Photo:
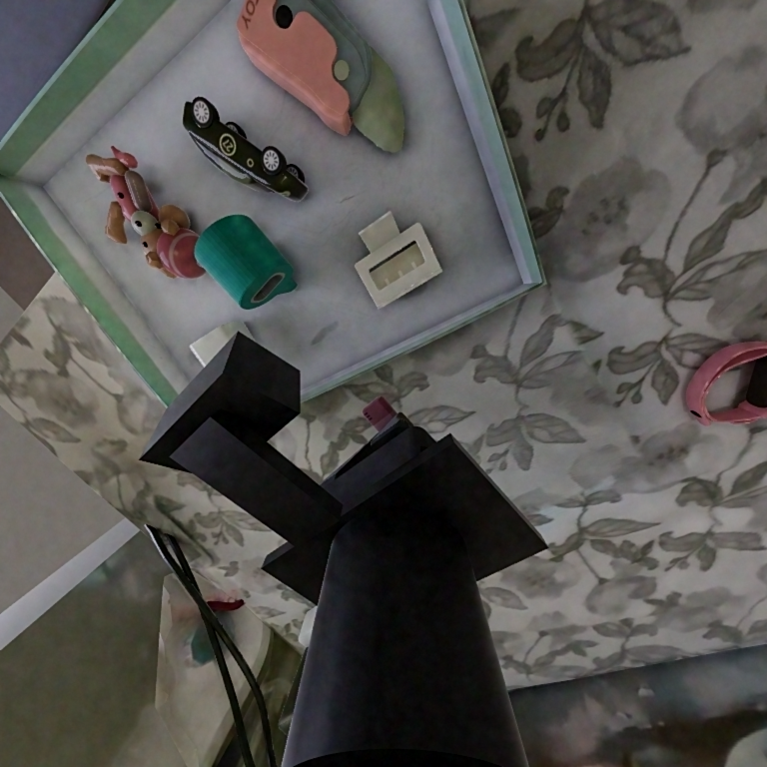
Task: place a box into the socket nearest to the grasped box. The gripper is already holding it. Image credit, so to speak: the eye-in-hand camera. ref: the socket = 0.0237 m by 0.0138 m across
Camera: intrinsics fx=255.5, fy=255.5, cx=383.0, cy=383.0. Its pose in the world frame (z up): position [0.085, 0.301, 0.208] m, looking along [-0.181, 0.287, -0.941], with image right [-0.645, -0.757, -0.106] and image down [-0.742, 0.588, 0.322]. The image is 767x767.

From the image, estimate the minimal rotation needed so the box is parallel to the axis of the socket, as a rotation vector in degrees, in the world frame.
[0, -4, -1]
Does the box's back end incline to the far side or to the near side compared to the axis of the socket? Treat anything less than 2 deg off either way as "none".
near side
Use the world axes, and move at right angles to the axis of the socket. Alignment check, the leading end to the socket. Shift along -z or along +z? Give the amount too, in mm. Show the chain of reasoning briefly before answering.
Move right ≈ 0.2 mm, along [0.00, -0.93, -0.38]
Move to the far side ≈ -11.3 mm, along [0.00, 0.38, -0.93]
z: 0.2 × -0.38 + -11.3 × -0.93 = 10.4 mm
Answer: +z, 10.4 mm
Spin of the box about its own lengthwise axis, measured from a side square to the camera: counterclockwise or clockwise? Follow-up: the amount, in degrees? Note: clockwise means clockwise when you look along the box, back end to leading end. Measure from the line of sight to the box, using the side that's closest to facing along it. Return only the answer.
counterclockwise, 22 deg
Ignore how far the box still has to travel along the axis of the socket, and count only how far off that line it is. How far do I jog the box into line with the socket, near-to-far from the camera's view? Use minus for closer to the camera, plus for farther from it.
-11.3 mm
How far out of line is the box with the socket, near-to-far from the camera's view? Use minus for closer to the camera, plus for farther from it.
+11.3 mm
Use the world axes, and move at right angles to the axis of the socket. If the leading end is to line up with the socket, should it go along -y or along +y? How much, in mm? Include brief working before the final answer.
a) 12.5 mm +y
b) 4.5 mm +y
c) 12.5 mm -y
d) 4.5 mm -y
Move right ≈ 0.2 mm, along [0.00, -0.93, -0.38]
Move to the far side ≈ -11.3 mm, along [0.00, 0.38, -0.93]
y: 0.2 × -0.93 + -11.3 × 0.38 = -4.5 mm
Answer: d
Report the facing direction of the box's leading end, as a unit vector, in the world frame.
[1.00, 0.02, -0.07]
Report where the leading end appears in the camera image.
(370, 402)
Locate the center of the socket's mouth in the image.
(268, 288)
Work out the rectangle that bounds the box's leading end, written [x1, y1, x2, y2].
[360, 394, 380, 411]
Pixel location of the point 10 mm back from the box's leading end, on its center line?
(379, 412)
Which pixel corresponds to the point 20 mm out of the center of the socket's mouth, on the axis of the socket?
(290, 312)
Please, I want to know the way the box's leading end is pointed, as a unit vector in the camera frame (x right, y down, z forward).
[-0.65, -0.75, -0.11]
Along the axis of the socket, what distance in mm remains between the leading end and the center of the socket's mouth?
103.1 mm
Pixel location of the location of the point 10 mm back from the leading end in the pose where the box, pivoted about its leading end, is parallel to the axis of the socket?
(379, 412)
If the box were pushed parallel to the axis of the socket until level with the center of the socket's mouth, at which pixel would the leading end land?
(272, 293)
